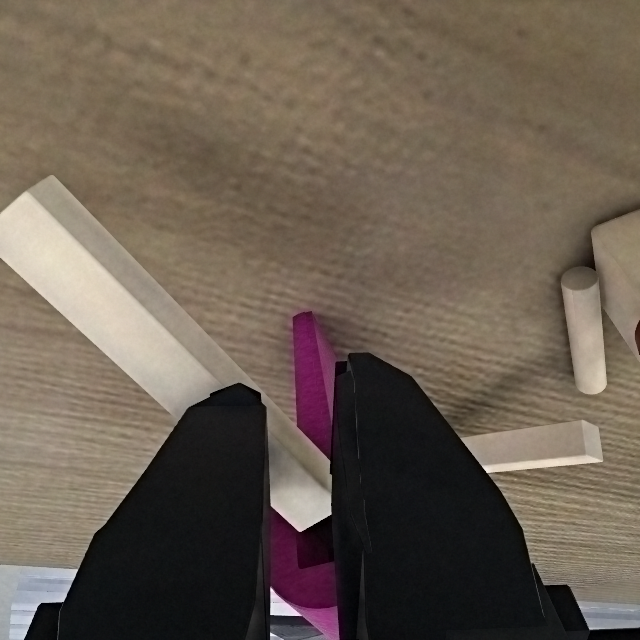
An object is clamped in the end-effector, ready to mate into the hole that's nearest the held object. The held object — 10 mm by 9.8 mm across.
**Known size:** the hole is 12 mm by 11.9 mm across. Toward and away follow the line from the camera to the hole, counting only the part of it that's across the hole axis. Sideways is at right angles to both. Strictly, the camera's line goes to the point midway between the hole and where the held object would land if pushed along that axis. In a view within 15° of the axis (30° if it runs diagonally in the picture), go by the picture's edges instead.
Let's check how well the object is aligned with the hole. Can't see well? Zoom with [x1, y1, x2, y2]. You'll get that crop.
[240, 390, 440, 590]
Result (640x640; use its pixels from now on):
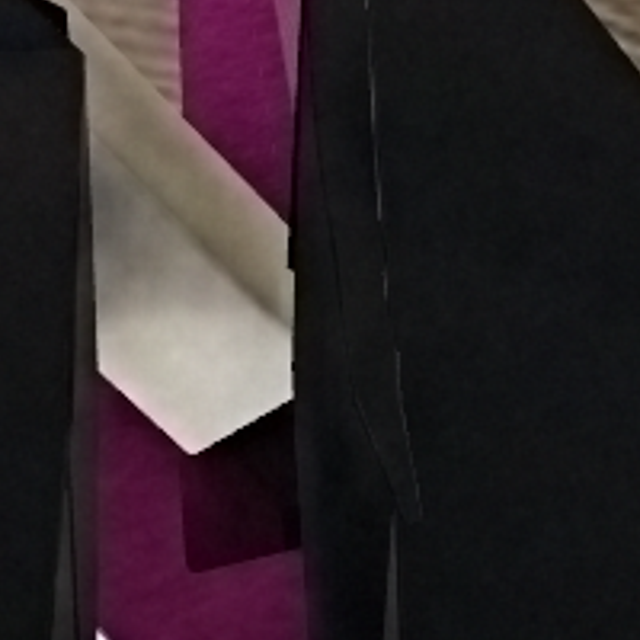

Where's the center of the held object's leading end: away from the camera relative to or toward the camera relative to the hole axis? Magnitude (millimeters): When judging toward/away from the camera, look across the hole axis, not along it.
Away, 0.4 mm

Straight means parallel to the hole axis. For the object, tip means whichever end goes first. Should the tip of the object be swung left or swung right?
It should be swung left.

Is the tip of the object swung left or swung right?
It's swung right.

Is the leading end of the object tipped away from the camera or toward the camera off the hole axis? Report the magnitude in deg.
Toward, 22°

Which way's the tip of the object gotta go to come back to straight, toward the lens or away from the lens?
Away

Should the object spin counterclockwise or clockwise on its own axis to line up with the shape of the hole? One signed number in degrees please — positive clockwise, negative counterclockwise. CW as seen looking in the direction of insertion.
6

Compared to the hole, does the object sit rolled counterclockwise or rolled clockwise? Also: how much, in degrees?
Counterclockwise, 6°

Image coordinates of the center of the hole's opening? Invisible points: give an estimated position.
(271, 452)

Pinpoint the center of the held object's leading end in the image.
(257, 353)

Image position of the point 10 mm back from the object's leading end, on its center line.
(149, 248)

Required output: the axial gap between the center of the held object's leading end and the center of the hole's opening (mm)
8.4 mm

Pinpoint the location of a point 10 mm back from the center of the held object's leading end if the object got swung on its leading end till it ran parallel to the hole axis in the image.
(193, 271)

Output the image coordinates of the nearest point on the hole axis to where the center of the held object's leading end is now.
(222, 393)

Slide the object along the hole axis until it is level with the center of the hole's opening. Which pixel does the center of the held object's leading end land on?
(304, 414)
